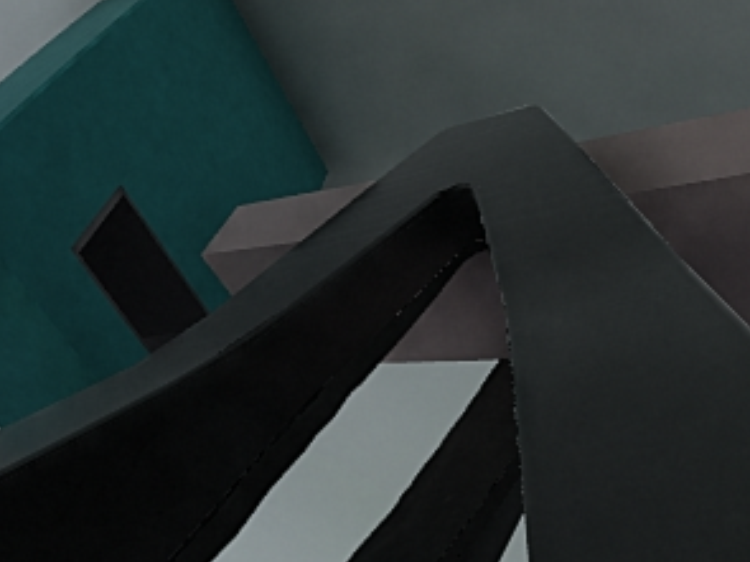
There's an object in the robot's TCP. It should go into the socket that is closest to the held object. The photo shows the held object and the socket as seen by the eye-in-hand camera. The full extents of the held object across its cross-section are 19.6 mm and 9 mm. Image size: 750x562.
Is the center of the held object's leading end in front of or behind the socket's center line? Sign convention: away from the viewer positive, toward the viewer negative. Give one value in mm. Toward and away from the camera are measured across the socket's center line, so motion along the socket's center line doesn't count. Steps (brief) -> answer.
Leading end at x=261, y=286, socket at x=151, y=292
Gap along the axis ≈ 12.1 mm
Pushed straight in, it lands at x=188, y=303
Its miss has a component of 33.4 px away from the viewer
Scale that way ≈ 4.77 px/mm
Offset = 33.4 / 4.77 = 7.0 mm
Answer: +7.0

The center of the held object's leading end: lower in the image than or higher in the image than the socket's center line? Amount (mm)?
lower, 2.6 mm

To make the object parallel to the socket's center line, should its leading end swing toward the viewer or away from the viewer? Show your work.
If it were straight, the object would be seen about 57° from end-on
It's seen about 45° from end-on
Its back end leans 57 - 45 = 12° toward the viewer, so its leading end points away from the viewer
Answer: toward

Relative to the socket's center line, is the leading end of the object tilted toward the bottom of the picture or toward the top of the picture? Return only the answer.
up

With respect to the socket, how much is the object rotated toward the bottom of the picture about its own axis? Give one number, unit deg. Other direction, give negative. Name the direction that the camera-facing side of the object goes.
+2

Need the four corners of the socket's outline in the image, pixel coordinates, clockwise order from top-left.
x=123, y=193, x=214, y=324, x=181, y=388, x=78, y=253

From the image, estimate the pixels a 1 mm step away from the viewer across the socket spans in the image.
5.0

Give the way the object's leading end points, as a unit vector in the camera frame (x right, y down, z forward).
[-0.78, 0.17, 0.61]

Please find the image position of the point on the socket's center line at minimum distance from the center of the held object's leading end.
x=225, y=273
